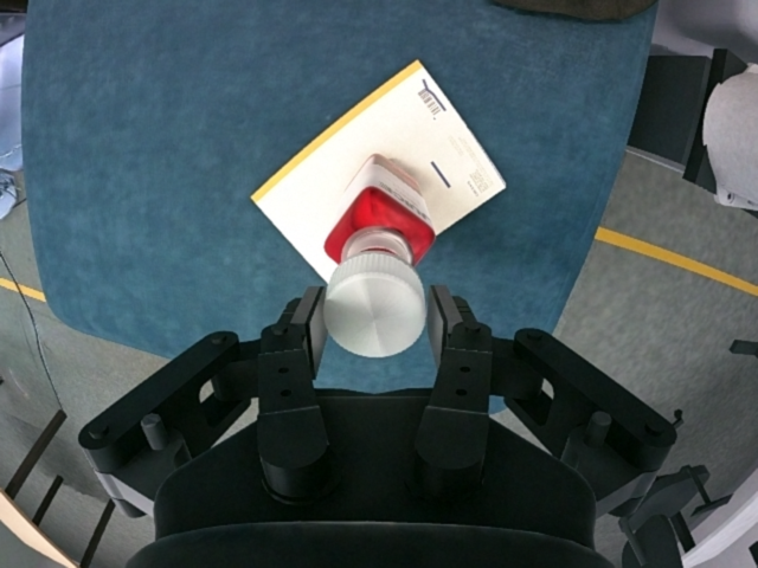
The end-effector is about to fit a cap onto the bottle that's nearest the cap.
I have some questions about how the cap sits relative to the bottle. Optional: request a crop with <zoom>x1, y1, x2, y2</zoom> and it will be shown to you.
<zoom>260, 160, 450, 350</zoom>
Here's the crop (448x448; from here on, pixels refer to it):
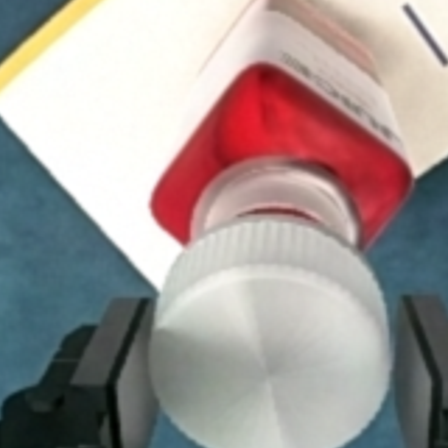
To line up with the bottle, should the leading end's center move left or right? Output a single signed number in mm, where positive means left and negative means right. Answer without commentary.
-0.4
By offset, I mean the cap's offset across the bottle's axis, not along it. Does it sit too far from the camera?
No.
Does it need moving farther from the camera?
Yes.
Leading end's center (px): (271, 315)
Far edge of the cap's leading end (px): (269, 406)
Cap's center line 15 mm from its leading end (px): (270, 362)
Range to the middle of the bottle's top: 19.6 cm
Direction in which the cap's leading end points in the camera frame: [0.01, -0.50, 0.87]
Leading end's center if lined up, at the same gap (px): (272, 355)
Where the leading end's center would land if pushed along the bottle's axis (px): (274, 240)
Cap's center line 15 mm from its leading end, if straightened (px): (270, 360)
